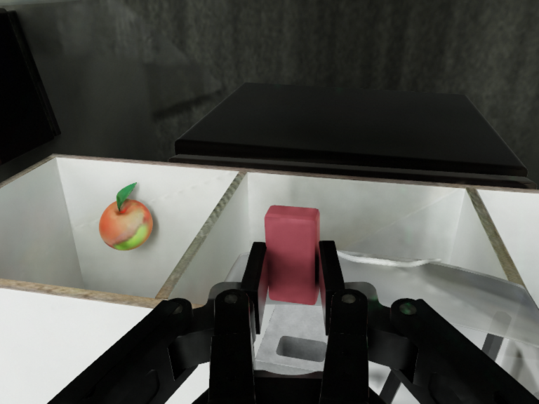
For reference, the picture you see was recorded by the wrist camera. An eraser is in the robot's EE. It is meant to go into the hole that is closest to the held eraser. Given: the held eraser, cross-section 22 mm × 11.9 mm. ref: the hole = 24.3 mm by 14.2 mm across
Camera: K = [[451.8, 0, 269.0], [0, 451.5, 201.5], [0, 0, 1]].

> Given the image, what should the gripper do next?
Shift the eraser 0.0035 m right and 0.0055 m away from the camera. Then push it straight in.

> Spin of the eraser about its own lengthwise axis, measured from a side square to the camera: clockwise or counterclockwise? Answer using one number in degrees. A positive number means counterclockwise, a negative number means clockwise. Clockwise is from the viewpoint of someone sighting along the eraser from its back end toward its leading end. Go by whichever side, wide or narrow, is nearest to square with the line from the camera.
-13

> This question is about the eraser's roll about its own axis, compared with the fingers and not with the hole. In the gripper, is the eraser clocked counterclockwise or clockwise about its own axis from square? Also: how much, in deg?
Clockwise, 11°
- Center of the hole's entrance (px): (301, 348)
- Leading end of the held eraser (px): (294, 296)
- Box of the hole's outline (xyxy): [274, 335, 327, 363]
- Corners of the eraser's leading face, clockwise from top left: (274, 285), (319, 291), (315, 307), (268, 301)
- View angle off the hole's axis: 46°
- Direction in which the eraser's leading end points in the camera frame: [0.05, 0.89, 0.45]
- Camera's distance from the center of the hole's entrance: 23.9 cm
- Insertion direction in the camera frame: [0.03, 0.90, 0.43]
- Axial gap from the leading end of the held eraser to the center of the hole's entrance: 0.0366 m
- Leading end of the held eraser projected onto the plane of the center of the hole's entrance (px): (294, 356)
